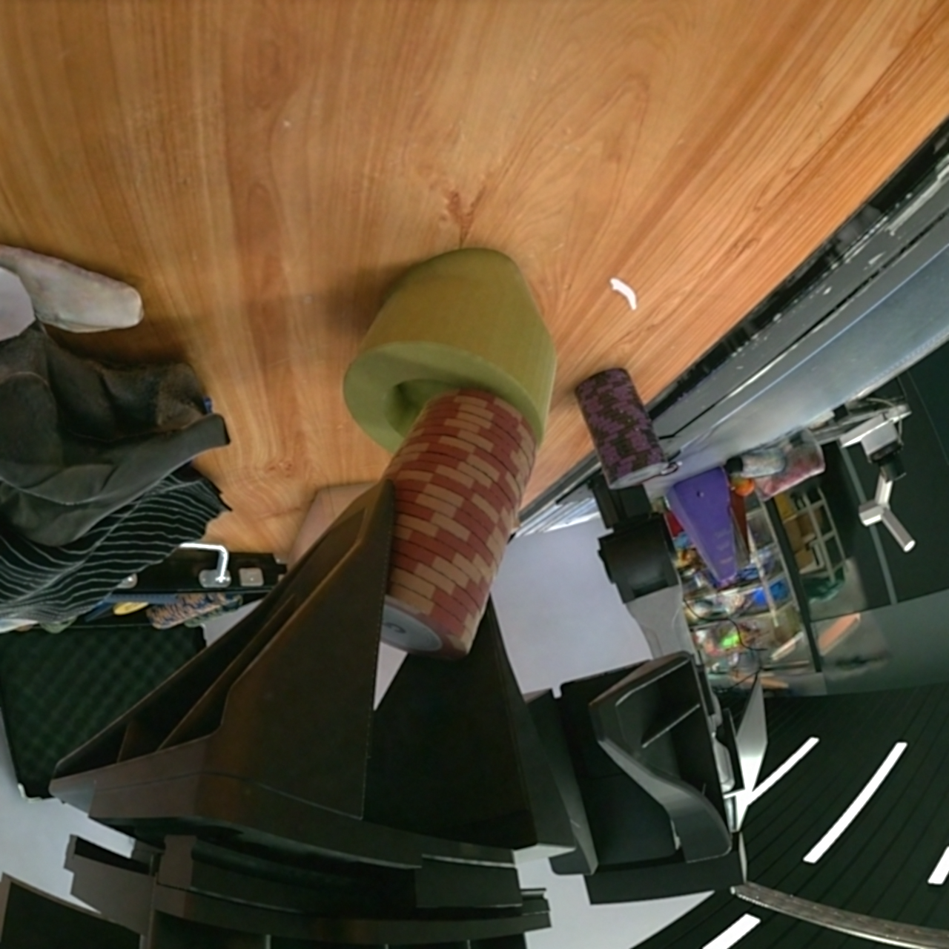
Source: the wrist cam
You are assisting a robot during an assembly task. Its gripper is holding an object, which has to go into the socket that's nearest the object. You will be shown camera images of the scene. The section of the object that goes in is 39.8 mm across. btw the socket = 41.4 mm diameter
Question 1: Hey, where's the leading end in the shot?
(477, 437)

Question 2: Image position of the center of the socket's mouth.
(439, 420)

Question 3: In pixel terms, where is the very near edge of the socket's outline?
(449, 382)

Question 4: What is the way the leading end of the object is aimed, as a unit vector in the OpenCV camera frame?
[0.32, -0.73, 0.61]

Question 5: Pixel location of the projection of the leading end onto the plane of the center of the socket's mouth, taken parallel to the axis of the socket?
(482, 420)

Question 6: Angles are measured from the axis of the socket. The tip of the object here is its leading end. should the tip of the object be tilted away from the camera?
no

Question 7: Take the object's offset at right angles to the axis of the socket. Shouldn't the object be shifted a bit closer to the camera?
No

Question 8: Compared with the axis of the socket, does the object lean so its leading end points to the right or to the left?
right

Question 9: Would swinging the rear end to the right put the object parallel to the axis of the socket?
yes

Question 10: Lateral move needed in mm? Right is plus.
-14 mm

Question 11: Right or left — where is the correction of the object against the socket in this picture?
Left
